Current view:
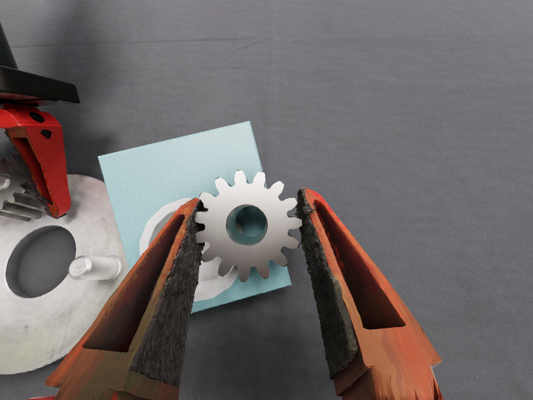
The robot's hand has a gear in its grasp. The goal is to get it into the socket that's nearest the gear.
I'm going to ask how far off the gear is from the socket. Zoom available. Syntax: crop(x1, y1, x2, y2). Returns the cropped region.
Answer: crop(70, 100, 360, 390)
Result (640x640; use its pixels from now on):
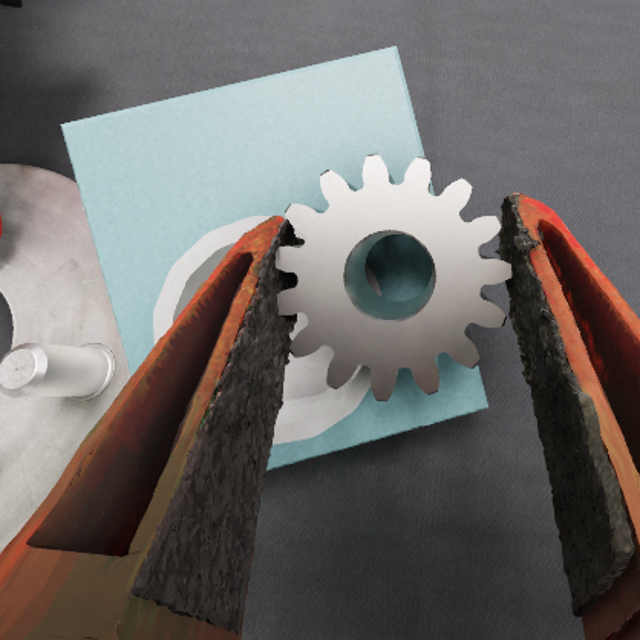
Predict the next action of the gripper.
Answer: Tilt the gear's rear end 3 degrees right and 3 degrees down in the image, pivoting on its leading end. Move the gear 29.8 mm left and 15.5 mm down in the image. Then guide it straight in.
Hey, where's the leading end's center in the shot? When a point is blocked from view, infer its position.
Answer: [398, 267]
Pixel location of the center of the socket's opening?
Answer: [272, 330]
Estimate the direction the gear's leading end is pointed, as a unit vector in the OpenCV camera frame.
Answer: [-0.01, 0.04, 1.00]
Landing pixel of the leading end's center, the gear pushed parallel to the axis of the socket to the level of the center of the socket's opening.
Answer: [399, 264]
